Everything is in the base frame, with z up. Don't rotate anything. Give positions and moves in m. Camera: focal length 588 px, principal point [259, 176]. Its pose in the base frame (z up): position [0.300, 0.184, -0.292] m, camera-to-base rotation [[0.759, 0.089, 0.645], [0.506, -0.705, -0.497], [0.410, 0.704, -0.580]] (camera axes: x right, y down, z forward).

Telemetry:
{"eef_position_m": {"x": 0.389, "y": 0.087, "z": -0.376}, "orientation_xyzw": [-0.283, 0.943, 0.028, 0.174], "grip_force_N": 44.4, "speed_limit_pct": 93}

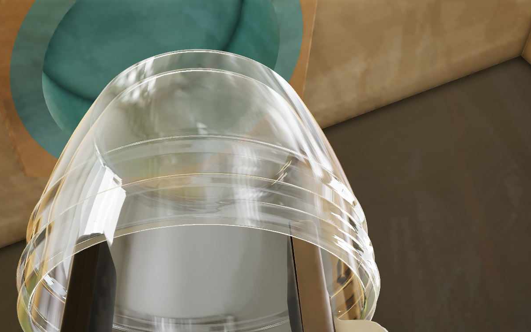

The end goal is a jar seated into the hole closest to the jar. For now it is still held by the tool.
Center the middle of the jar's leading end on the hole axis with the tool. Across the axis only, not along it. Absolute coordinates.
{"x": 0.388, "y": 0.088, "z": -0.376}
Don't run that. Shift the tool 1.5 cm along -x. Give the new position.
{"x": 0.374, "y": 0.087, "z": -0.376}
